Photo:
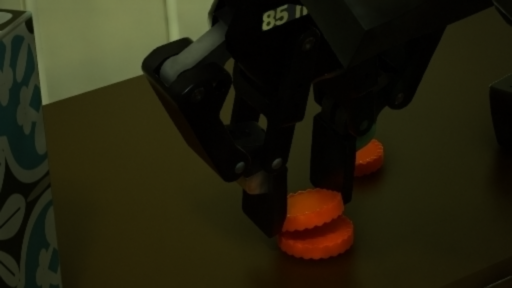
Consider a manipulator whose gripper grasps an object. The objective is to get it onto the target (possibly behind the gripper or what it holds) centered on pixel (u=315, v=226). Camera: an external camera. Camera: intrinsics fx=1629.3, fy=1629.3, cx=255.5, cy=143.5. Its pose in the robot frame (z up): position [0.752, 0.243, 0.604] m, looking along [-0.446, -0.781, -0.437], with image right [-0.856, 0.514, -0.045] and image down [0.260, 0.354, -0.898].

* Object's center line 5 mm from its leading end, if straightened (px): (306, 206)
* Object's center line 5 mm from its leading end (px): (304, 205)
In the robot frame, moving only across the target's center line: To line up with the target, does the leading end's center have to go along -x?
Yes
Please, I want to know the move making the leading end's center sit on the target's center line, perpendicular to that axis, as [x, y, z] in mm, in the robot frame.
[-3.1, 1.0, 0.0]
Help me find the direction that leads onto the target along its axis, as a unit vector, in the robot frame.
[0.00, 0.00, -1.00]
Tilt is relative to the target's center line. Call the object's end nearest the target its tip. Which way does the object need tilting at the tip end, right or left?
Left
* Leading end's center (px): (307, 217)
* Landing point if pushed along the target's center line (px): (307, 227)
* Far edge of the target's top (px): (314, 208)
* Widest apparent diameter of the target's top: 76 px
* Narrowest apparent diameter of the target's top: 37 px
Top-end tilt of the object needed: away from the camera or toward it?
The top end needs tilting 9° toward the camera.
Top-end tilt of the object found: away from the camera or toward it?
The top end is tilted 9° away from the camera.
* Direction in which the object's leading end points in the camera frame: [0.24, 0.93, 0.27]
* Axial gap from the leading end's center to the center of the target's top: 5 mm
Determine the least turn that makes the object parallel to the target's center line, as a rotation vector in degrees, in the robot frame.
[-14, -5, 0]
